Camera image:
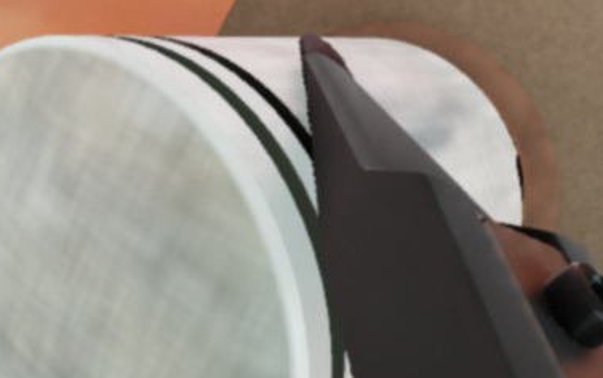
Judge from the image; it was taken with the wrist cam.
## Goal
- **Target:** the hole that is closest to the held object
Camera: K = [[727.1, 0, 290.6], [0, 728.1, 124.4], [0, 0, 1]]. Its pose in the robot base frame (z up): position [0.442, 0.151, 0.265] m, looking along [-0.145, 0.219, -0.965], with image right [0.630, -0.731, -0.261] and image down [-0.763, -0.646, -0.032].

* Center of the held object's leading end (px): [367, 194]
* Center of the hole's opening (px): [380, 189]
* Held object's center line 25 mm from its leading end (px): [295, 224]
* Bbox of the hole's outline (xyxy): [247, 50, 527, 331]
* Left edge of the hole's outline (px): [247, 188]
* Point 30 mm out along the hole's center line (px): [354, 199]
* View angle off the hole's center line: 9°
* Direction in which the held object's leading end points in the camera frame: [0.53, -0.10, 0.84]

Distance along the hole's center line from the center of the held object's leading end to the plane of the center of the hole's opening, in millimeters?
Can't tell exactly when looking along the axis: about 14 to 30 mm. A side view would settle it.
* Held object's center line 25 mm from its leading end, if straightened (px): [340, 205]
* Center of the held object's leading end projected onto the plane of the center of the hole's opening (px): [380, 189]
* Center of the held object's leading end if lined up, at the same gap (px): [367, 194]

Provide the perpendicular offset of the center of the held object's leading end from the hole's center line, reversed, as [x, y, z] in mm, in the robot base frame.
[0.0, 0.0, 0.0]

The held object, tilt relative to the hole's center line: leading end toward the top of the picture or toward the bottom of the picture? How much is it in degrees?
7° up

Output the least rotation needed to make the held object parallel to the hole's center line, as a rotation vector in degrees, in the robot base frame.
[8, 17, 0]

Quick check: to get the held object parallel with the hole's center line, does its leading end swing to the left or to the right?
Left

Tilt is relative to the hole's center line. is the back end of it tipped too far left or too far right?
left

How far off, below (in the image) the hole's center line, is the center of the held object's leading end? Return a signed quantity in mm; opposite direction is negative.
0

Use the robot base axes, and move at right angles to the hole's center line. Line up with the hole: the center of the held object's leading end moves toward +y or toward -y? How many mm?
0 mm
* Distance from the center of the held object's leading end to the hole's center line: 0 mm
